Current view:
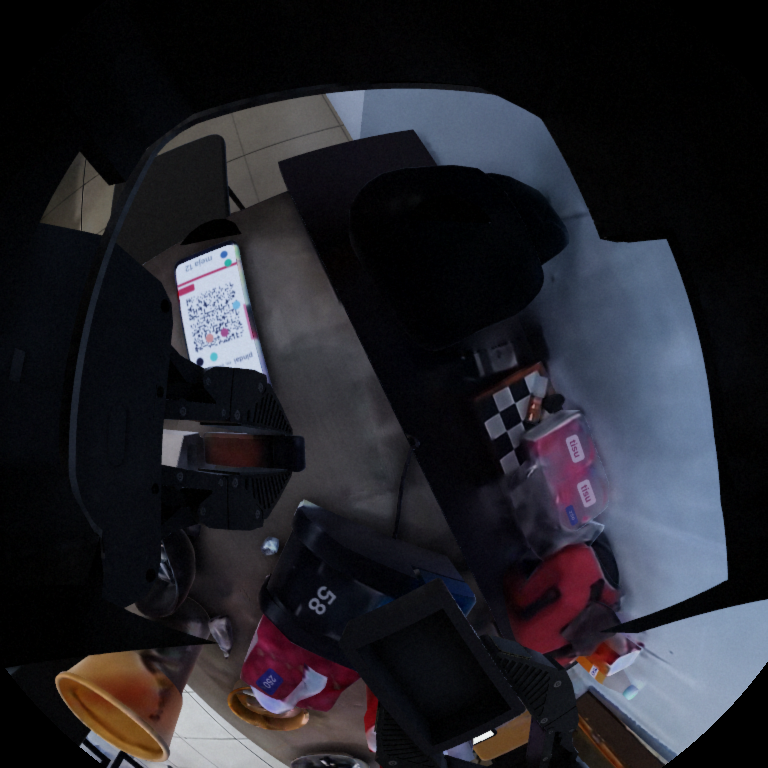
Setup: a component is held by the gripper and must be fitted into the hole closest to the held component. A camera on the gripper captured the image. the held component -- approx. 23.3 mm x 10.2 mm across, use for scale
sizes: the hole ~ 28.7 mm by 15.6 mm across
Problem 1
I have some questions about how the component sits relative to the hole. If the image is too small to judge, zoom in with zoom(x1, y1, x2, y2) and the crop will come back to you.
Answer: zoom(140, 360, 310, 530)
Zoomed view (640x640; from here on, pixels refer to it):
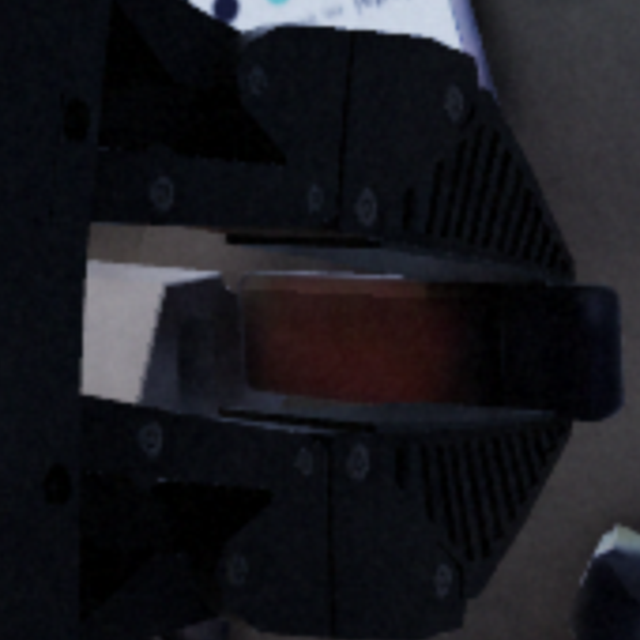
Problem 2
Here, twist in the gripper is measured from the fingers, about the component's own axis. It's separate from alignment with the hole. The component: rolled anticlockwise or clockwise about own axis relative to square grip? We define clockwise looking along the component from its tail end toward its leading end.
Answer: anticlockwise
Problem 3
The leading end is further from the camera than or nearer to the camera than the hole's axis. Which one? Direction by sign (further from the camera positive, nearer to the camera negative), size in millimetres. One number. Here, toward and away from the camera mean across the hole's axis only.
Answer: 14.2
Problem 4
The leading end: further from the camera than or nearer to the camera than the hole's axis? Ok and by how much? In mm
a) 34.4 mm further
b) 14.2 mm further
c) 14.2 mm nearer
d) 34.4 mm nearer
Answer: b
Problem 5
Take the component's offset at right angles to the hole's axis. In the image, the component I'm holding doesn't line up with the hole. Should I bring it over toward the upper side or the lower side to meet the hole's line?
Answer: lower
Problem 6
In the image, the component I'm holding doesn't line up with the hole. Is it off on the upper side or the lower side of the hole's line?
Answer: upper
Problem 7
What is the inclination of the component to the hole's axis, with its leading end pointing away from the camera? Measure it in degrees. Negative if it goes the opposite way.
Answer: 21
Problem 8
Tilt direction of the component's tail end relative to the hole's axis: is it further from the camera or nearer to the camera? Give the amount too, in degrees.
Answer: nearer, 21°
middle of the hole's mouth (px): (197, 393)
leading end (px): (252, 330)
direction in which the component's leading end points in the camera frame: [-0.97, 0.05, 0.23]
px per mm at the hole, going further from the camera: 2.3
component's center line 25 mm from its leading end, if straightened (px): (369, 340)
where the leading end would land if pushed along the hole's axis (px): (231, 328)
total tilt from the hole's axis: 21°
